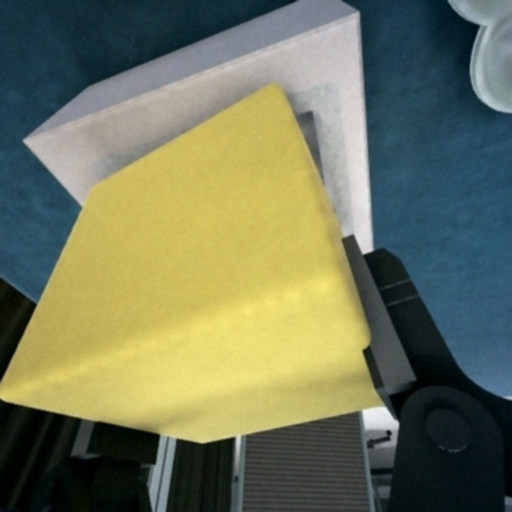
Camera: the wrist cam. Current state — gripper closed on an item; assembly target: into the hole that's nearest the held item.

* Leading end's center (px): (231, 210)
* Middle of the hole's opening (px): (244, 223)
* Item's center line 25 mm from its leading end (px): (234, 259)
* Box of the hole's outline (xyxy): [114, 106, 344, 291]
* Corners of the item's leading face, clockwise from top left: (91, 185), (275, 75), (342, 231), (207, 284)
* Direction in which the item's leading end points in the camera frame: [-0.08, -0.75, 0.66]
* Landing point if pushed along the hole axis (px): (232, 203)

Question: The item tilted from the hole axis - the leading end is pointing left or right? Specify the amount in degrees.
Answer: 5° left

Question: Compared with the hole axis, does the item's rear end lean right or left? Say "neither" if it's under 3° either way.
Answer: Right

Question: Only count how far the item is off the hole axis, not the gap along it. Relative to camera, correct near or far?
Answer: Far

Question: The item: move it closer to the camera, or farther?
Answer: Farther

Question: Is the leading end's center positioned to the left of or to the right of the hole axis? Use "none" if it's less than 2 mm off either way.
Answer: Left

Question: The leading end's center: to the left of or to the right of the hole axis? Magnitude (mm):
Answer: 5.7 mm left

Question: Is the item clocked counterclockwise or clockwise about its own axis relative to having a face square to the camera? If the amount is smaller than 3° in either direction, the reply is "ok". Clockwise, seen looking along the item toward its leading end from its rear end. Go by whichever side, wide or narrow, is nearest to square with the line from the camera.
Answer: Counterclockwise

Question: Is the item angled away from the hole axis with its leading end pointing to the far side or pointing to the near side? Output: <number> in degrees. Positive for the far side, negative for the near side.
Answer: -3

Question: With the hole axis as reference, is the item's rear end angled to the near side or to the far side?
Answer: Far side

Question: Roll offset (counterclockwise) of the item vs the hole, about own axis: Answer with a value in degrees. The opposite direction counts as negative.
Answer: 10

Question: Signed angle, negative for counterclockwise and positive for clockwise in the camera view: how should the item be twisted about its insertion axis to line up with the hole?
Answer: 10°
